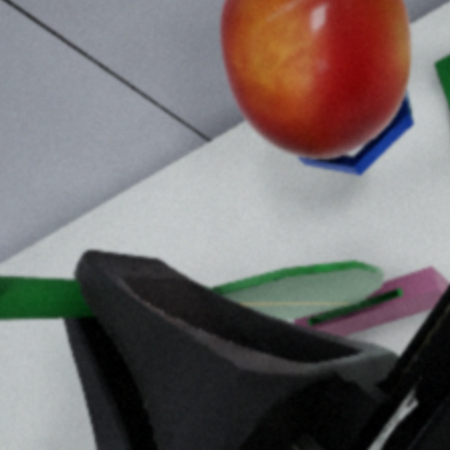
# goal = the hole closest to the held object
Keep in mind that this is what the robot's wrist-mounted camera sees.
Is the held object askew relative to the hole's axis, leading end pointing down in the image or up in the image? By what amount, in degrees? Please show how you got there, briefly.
Leading end at (357, 300)
50 mm back along its center line: (310, 300)
If it were straight, that would be at (312, 283)
The difference has a component of 17.1 px down in the image
At about 2.19 px/mm, that's 17.1 / 2.19 = 7.8 mm
Its rear end leans asin(7.8 / 50) = 9° that way, so its leading end points up in the image
So: Up, 9°
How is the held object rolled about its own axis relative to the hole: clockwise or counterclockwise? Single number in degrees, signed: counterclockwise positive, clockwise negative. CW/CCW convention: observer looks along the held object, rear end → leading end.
+1
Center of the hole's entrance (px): (352, 307)
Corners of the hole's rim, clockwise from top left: (310, 317), (397, 289), (399, 296), (311, 325)
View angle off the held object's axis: 26°
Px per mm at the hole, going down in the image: 1.7
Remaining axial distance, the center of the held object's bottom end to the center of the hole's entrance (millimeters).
Can't tell exactly from this far: roughly 1 to 25 mm. A closer look would help.
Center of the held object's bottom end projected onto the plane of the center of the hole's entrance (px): (361, 302)
